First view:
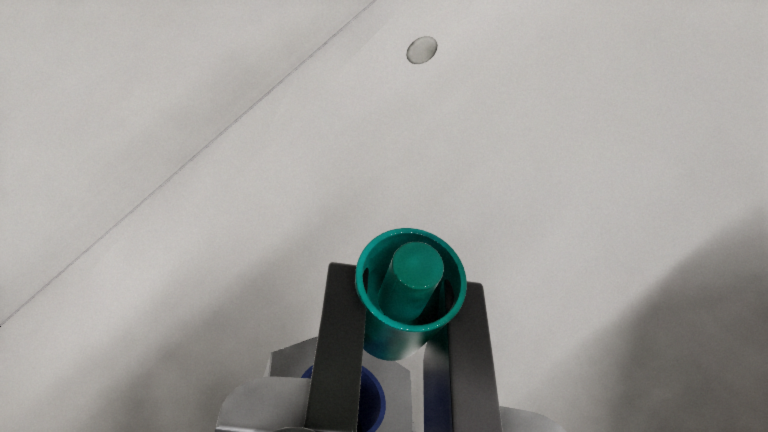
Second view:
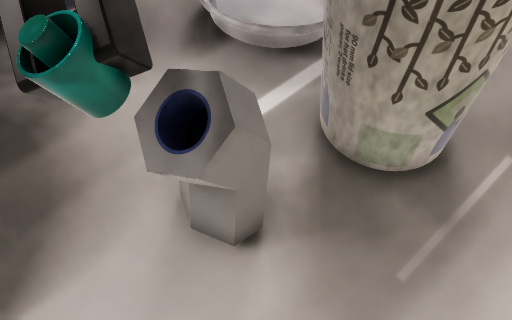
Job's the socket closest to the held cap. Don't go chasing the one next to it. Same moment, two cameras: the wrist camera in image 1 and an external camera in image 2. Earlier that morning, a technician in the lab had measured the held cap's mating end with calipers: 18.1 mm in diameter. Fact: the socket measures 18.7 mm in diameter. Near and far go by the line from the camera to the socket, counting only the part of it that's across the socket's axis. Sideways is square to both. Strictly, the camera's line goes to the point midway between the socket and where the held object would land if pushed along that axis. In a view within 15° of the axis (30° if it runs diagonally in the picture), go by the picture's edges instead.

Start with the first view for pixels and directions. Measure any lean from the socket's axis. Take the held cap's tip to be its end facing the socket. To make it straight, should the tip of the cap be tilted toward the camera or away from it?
The tip should be tilted 15° toward the camera.
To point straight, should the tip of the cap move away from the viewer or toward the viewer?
toward
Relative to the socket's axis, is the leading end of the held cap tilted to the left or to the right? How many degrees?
right, 1°
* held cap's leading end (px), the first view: (389, 323)
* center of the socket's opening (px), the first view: (341, 399)
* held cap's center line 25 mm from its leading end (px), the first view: (414, 271)
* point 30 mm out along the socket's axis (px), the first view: (376, 328)
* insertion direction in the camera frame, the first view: [-0.27, 0.65, 0.71]
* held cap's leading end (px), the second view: (107, 93)
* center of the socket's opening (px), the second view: (182, 121)
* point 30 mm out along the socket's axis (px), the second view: (120, 94)
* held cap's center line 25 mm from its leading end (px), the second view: (41, 36)
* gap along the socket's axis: 32.8 mm
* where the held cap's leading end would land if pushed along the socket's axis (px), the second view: (177, 123)
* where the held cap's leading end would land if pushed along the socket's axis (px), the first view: (349, 401)
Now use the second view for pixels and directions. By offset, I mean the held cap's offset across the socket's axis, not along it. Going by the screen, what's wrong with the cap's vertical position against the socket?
It's low
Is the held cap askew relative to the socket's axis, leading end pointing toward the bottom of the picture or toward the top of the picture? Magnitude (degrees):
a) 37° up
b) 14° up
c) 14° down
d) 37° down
c
